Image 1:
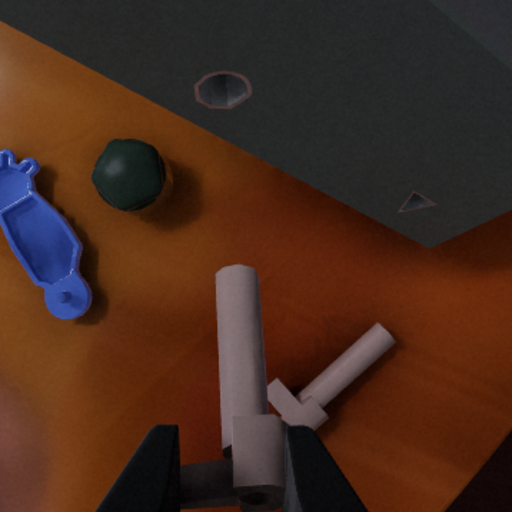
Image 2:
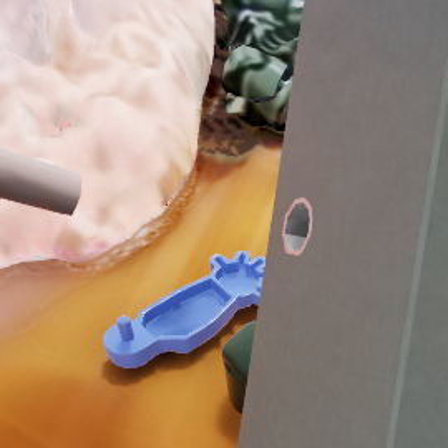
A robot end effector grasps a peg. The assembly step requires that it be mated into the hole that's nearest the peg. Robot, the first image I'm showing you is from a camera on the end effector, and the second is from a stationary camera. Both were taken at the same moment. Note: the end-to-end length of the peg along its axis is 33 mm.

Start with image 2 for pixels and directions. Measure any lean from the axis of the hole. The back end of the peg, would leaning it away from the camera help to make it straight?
Yes
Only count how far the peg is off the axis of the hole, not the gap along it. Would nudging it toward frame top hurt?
No
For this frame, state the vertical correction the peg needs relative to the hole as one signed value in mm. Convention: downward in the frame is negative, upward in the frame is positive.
+2.1 mm
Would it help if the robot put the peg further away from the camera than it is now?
No
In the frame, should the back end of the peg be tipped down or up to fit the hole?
down
